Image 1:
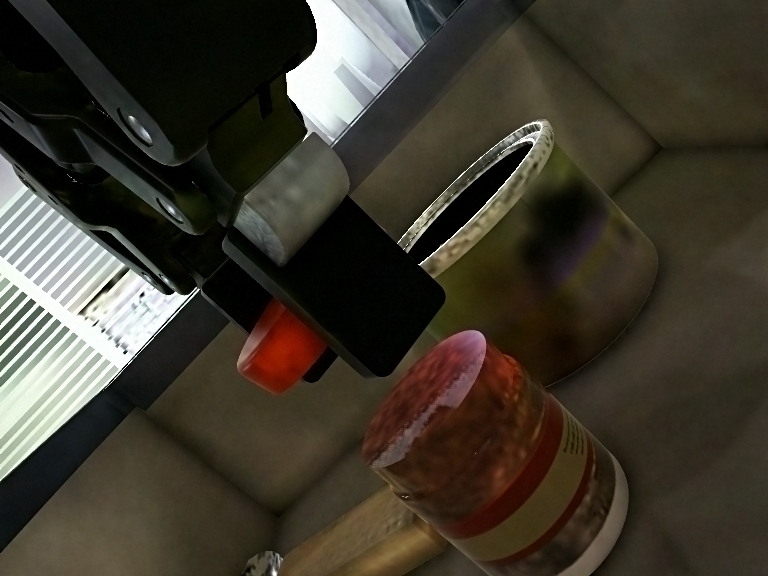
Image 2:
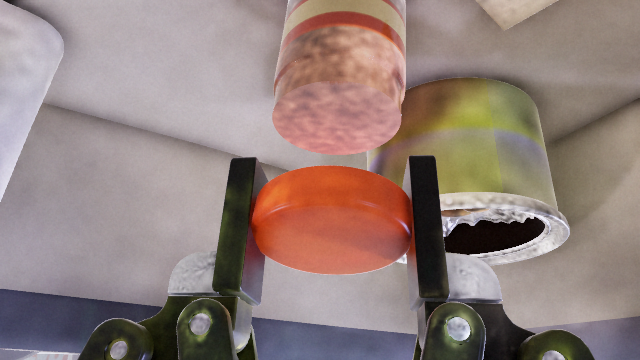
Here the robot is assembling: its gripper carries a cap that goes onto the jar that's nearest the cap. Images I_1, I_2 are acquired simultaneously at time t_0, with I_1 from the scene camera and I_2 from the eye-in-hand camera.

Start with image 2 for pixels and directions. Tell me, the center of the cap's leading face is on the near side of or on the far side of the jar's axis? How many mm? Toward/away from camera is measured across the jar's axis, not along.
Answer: 0 mm
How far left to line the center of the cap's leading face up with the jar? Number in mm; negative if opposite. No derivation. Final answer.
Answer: 0
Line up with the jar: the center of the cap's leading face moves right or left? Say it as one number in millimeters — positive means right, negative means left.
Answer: 0
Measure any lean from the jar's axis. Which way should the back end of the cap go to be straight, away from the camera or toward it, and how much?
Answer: Away from the camera, 9 degrees.
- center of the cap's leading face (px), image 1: [329, 309]
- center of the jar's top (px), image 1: [421, 395]
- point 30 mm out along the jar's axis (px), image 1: [326, 308]
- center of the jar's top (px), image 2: [335, 122]
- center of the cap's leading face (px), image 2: [333, 211]
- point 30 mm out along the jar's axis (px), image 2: [331, 213]
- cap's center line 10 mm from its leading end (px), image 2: [331, 243]
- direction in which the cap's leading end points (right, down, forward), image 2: [0.06, -0.82, 0.58]
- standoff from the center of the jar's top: 29 mm
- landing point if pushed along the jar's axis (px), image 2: [336, 123]
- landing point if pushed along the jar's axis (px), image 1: [421, 393]
